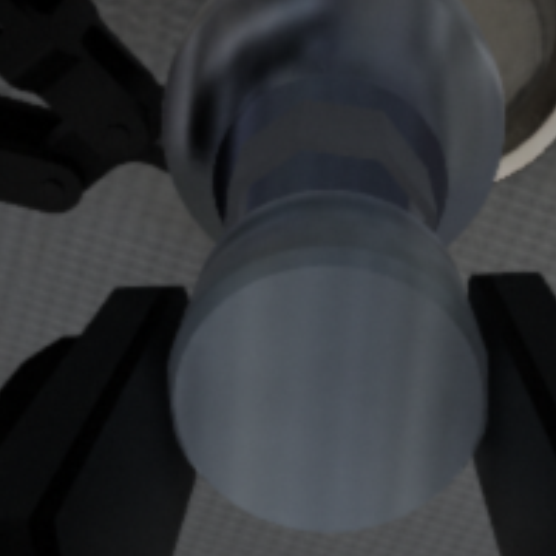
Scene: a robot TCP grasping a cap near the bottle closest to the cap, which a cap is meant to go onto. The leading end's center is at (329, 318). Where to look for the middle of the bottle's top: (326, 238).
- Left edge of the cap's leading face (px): (193, 311)
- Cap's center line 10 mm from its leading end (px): (328, 367)
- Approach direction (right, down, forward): [0.03, -0.38, 0.92]
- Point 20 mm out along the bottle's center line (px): (320, 344)
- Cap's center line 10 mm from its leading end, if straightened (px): (326, 375)
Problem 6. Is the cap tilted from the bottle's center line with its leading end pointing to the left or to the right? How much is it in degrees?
1° left
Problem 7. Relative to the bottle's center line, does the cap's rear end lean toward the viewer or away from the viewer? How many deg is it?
6° toward
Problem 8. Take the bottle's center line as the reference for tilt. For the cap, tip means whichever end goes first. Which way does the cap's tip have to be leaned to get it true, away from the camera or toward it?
Toward
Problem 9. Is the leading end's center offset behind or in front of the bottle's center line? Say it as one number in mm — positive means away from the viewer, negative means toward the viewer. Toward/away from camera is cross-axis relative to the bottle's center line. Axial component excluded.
7.7
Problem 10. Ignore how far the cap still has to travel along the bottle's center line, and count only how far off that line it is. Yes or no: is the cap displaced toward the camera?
No
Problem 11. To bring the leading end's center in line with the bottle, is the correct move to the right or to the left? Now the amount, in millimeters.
0.8 mm left
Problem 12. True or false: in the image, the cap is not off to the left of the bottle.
True
